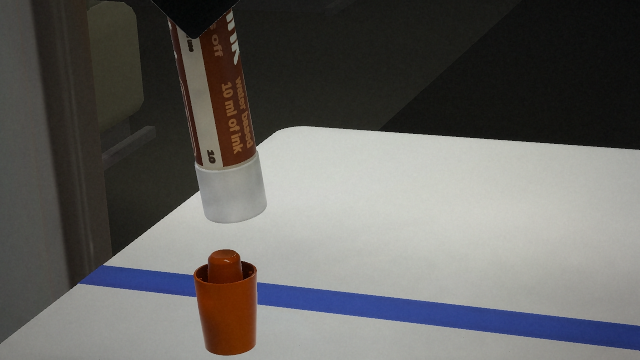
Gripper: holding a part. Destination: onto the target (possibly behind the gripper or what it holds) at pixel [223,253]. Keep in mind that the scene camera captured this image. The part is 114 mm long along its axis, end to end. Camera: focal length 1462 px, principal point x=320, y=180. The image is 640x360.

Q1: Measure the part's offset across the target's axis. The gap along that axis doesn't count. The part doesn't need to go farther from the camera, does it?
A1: No, it doesn't.

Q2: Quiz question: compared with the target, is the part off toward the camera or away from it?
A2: Away from it

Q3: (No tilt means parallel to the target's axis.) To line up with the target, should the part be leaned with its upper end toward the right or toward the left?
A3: Its upper end should be leaned toward the right.

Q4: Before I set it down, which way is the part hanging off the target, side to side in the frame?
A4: Right

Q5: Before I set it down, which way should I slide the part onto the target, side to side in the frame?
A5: Left

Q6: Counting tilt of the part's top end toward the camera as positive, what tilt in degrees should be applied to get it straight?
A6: -4°

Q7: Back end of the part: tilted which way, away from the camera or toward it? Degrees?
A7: Toward the camera, 4°

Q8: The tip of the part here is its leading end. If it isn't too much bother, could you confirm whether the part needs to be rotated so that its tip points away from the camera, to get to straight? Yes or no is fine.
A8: No
